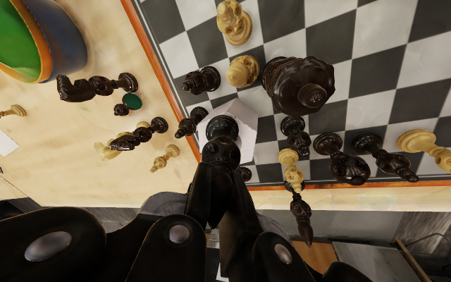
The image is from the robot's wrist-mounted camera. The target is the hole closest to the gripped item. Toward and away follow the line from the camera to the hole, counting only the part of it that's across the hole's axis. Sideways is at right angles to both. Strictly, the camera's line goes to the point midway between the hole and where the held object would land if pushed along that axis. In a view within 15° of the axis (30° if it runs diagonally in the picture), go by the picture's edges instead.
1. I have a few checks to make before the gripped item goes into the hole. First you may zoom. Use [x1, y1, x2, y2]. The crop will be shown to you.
[10, 42, 250, 282]
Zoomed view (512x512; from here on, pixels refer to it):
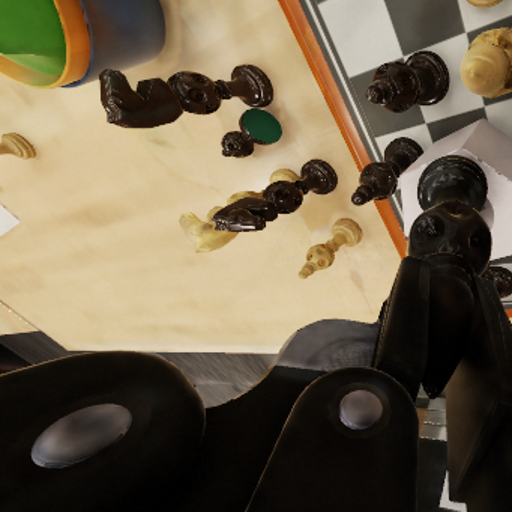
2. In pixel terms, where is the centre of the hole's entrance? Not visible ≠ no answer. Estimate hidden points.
(459, 216)
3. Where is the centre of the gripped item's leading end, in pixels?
(453, 188)
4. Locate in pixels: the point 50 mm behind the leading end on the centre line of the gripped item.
(448, 254)
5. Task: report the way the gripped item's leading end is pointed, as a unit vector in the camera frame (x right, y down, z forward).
[0.01, -0.47, 0.89]
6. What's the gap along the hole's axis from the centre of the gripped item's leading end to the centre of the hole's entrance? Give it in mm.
4.9 mm
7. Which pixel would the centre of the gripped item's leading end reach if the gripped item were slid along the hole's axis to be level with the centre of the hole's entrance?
(456, 183)
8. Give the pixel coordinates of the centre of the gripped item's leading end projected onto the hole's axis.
(457, 221)
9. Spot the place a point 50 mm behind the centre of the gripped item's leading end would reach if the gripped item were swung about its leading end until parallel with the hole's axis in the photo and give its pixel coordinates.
(414, 256)
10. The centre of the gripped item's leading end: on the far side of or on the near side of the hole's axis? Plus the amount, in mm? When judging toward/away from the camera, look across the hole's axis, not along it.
near side, 15.5 mm
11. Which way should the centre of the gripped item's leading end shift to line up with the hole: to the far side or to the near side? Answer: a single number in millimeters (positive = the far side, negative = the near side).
15.5
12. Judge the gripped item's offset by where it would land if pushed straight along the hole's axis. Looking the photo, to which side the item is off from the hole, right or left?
Left
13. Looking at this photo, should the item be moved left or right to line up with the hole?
It should be moved right.
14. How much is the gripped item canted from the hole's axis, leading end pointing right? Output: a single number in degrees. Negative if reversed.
-10.2
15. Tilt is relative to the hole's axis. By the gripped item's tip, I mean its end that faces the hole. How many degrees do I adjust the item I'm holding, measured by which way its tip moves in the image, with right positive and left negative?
10.2°
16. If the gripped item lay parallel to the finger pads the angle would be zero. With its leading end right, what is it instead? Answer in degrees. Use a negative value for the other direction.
0.8
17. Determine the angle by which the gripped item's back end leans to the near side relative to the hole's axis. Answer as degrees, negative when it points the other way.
7.0
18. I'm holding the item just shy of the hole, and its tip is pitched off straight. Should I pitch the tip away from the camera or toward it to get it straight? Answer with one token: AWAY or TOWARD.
TOWARD
